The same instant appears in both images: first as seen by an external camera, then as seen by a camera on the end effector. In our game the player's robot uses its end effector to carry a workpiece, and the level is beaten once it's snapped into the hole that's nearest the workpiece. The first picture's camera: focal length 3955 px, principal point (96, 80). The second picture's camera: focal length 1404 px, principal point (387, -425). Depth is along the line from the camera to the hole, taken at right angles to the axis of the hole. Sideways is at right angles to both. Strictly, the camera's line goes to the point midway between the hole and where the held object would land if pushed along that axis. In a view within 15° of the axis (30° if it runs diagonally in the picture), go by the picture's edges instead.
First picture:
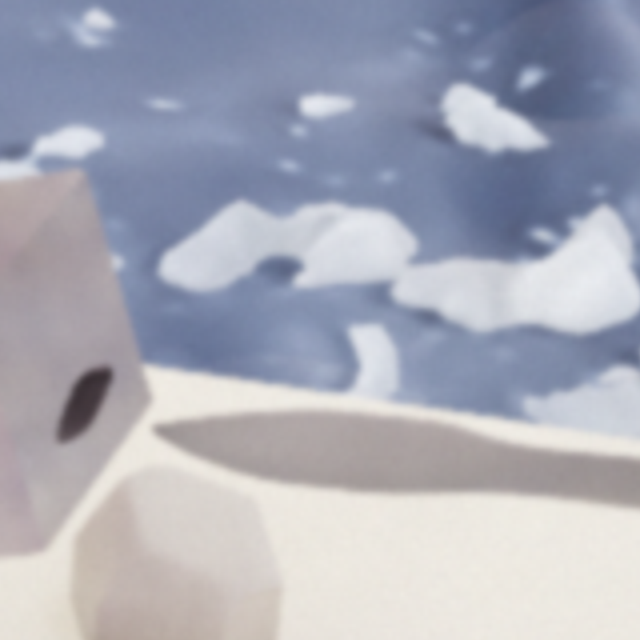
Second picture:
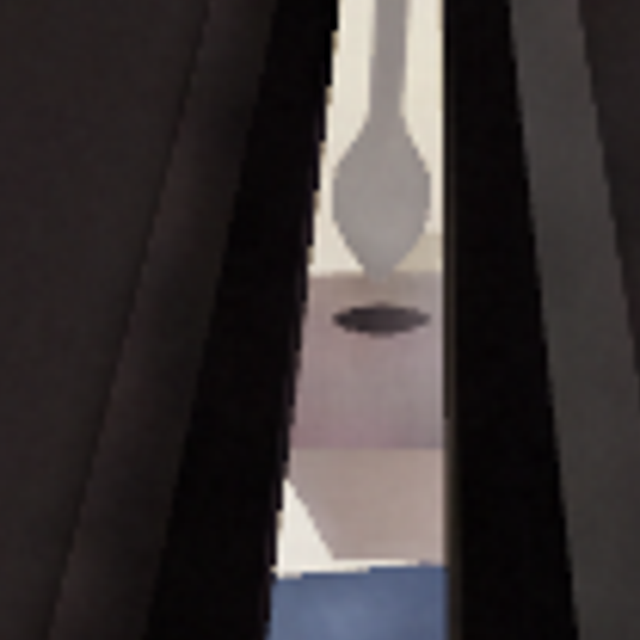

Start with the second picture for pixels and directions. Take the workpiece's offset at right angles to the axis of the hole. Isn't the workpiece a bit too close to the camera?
No

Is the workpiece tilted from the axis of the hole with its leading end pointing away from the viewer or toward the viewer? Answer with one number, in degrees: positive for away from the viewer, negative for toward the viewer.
-4.4

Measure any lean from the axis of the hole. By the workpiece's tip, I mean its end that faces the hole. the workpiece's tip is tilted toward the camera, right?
yes

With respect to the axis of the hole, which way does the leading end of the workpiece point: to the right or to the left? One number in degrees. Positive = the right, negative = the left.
-12.4
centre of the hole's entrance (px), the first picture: (84, 402)
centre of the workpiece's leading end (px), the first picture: (152, 428)
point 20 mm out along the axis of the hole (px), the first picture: (468, 355)
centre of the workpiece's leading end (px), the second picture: (377, 280)
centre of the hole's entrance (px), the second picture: (380, 320)
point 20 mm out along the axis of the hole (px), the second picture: (339, 204)
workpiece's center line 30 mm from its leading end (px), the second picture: (390, 26)
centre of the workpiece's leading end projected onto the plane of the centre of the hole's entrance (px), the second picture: (382, 297)
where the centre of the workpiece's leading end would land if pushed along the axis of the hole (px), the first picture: (93, 434)
